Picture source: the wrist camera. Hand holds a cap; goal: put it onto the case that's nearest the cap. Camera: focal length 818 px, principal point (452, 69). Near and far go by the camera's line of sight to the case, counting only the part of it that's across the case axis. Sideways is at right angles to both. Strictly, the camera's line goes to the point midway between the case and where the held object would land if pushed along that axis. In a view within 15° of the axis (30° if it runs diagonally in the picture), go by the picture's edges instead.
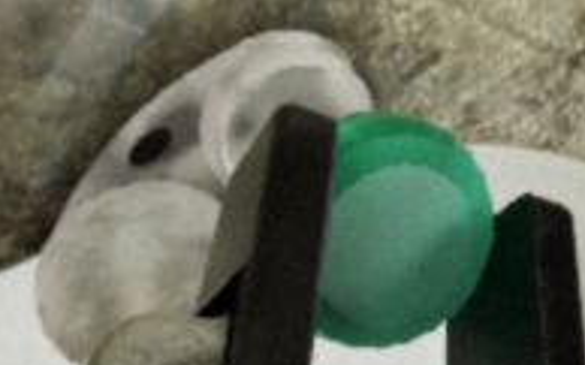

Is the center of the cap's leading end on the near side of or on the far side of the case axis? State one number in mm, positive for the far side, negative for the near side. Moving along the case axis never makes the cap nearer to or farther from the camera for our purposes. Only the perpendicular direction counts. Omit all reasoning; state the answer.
3.0
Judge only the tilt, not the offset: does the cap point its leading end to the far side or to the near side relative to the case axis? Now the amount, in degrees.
Far side, 14°
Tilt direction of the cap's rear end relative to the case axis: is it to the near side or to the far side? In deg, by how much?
Near side, 14°
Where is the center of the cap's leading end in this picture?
(372, 220)
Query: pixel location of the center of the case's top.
(297, 136)
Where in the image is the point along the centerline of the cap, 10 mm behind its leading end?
(396, 246)
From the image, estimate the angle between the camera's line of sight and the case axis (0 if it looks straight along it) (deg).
33°
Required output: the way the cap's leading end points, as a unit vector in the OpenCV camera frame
[-0.40, -0.16, 0.90]
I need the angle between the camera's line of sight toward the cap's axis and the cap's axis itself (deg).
27°
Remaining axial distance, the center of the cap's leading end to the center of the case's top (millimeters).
23.8 mm
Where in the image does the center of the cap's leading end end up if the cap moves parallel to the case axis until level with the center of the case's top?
(308, 147)
